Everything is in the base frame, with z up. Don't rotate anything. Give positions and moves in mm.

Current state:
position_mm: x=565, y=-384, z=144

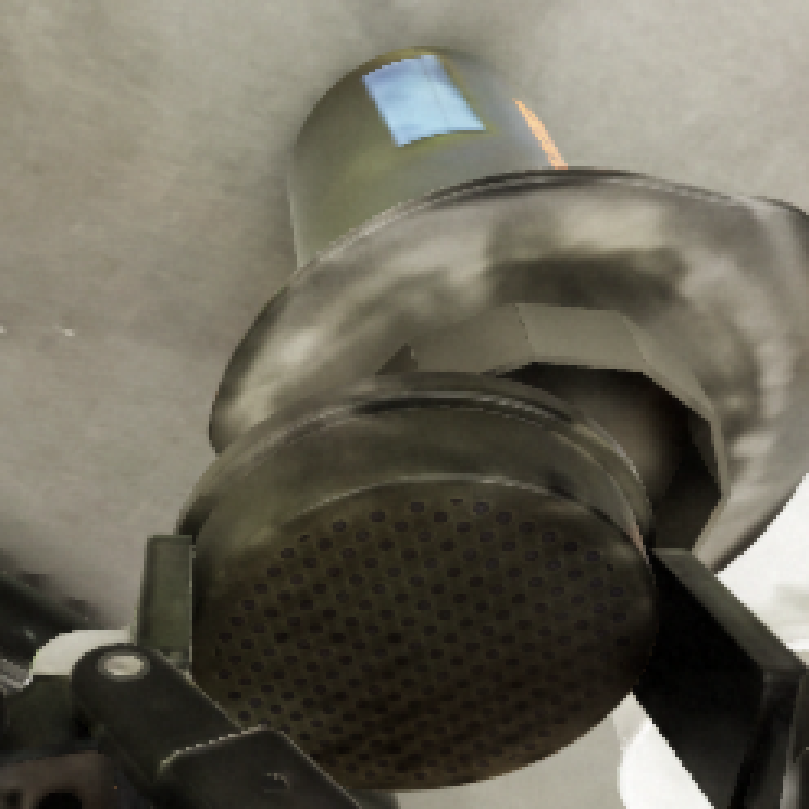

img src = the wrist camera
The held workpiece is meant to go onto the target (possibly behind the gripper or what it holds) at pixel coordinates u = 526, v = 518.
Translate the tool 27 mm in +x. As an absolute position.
x=592, y=-384, z=144
